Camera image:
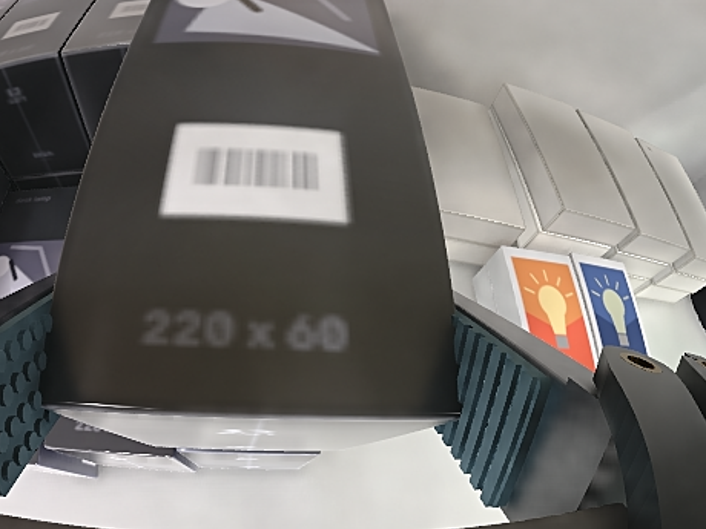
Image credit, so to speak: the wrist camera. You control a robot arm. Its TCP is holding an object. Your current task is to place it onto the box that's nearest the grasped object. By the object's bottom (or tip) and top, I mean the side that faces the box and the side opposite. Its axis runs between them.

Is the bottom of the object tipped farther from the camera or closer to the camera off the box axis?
farther

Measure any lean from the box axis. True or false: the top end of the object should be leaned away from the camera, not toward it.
True

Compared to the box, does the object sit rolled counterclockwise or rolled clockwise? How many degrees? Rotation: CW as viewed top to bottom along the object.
0.0°

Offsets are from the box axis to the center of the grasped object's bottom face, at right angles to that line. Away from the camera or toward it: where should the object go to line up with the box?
Away from it

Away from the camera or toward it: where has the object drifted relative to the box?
Toward it

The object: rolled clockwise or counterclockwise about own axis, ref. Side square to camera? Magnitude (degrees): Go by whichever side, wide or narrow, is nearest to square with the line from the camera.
counterclockwise, 0.8°

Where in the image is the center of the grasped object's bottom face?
[253, 235]

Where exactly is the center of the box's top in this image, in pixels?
[253, 287]

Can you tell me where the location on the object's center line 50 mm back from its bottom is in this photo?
[258, 162]

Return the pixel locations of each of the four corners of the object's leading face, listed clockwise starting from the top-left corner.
[195, 97], [326, 103], [340, 451], [151, 446]

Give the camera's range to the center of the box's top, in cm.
24.7 cm

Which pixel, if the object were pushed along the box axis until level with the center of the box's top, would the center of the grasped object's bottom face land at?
[251, 294]

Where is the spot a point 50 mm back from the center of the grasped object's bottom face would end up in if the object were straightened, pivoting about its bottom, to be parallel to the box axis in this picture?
[256, 155]

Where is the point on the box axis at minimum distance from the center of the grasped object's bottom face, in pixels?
[255, 227]
